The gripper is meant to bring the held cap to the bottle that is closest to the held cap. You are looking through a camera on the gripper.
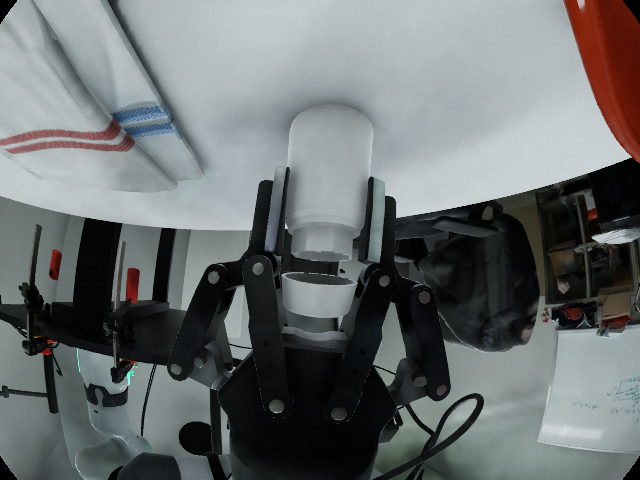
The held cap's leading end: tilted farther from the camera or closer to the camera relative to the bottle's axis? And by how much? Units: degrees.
Closer, 13°
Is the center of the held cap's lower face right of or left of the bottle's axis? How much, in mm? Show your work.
Leading end at [319, 278], bottle at [322, 256]
Gap along the axis ≈ 10.0 mm
Pushed straight on, it lands at [320, 255]
Its miss has a component of 1.3 px left
Scale that way ≈ 2.28 px/mm
Offset = 1.3 / 2.28 = 0.6 mm
Answer: Left, 0.6 mm
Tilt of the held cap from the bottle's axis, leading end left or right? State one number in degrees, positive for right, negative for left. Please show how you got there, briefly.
Leading end at [319, 278]
10 mm back along its center line: [317, 301]
If it were straight, that would be at [317, 301]
The difference has a component of 0.8 px left
At about 2.32 px/mm, that's 0.8 / 2.32 = 0.3 mm
Its tail end leans asin(0.3 / 10) = 2° that way, so its leading end points right
Answer: 2
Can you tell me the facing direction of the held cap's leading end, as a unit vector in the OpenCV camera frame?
[0.10, -1.00, 0.00]
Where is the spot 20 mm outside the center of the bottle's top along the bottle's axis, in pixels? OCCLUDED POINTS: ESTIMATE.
[319, 301]
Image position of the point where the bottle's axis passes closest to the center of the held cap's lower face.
[320, 279]
